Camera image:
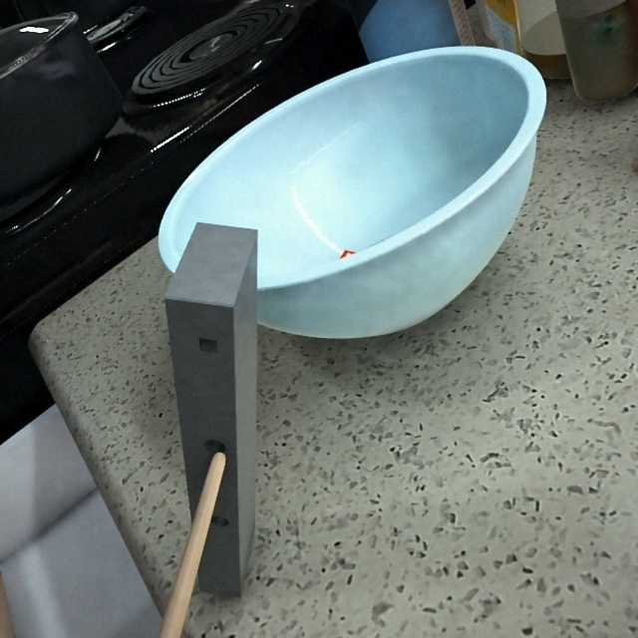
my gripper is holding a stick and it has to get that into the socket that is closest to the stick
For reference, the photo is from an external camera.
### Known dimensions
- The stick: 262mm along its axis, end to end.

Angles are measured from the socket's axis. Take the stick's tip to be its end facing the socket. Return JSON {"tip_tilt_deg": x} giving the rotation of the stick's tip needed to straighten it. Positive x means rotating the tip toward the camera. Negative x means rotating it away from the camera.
{"tip_tilt_deg": -24}

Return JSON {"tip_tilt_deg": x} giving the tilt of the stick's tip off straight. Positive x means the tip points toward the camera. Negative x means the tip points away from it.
{"tip_tilt_deg": 24}

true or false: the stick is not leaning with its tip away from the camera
true

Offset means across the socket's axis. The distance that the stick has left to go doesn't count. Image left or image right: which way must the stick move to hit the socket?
Image left

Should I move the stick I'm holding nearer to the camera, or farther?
I should move it farther.

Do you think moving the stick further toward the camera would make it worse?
Yes

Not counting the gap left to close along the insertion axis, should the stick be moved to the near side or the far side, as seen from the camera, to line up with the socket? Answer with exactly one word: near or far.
far
